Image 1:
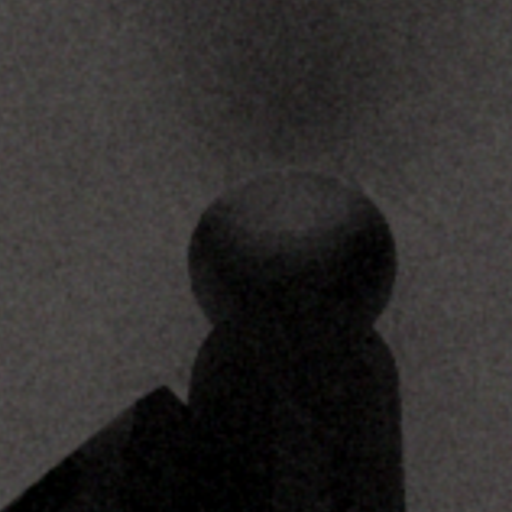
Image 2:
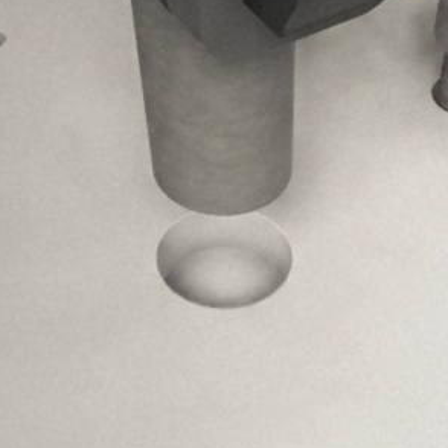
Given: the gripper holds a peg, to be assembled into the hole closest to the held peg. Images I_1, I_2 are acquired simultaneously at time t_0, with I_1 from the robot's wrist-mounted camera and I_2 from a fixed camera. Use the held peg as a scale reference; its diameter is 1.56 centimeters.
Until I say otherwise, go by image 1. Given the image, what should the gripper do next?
Shift the peg 1.6 mm toward the viewer. Then slide it straight in.
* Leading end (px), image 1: [294, 387]
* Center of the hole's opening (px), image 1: [292, 264]
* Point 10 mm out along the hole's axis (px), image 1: [291, 317]
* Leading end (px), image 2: [223, 167]
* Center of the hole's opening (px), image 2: [225, 255]
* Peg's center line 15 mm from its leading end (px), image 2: [218, 72]
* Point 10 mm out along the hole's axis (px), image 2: [224, 205]
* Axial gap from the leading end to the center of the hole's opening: 18.5 mm
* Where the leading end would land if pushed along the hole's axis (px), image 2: [226, 265]
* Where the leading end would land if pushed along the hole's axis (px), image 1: [296, 282]
